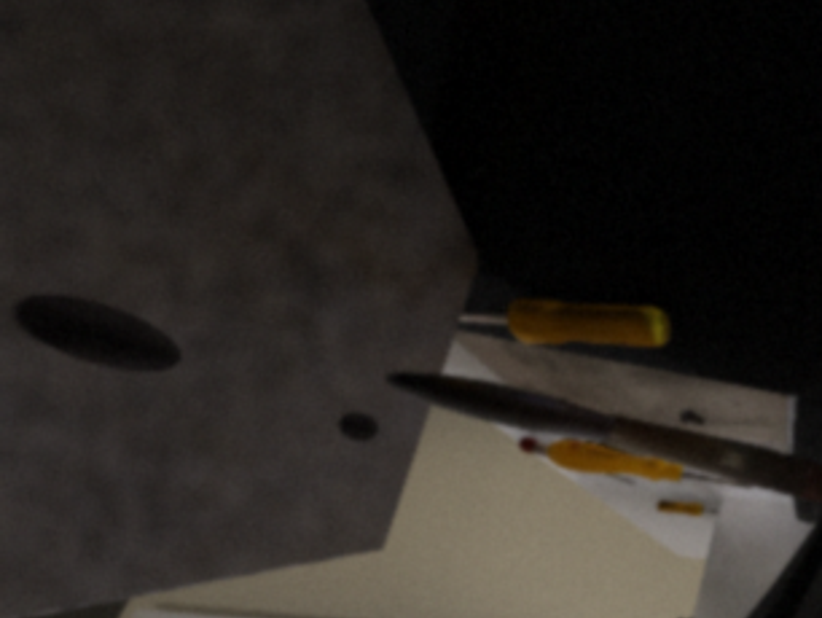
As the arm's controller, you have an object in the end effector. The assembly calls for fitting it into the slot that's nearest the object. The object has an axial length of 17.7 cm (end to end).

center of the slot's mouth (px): [110, 337]
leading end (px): [385, 377]
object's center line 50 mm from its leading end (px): [719, 462]
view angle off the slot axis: 60 degrees
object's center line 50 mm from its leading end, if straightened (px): [730, 467]
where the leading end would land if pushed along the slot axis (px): [139, 314]

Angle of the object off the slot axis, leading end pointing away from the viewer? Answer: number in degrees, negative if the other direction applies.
-9

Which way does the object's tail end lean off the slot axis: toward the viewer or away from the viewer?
away

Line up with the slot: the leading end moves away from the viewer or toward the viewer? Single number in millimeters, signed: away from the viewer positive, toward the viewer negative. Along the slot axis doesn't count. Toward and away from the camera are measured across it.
-3

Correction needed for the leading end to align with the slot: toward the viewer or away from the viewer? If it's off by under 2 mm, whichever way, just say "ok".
toward
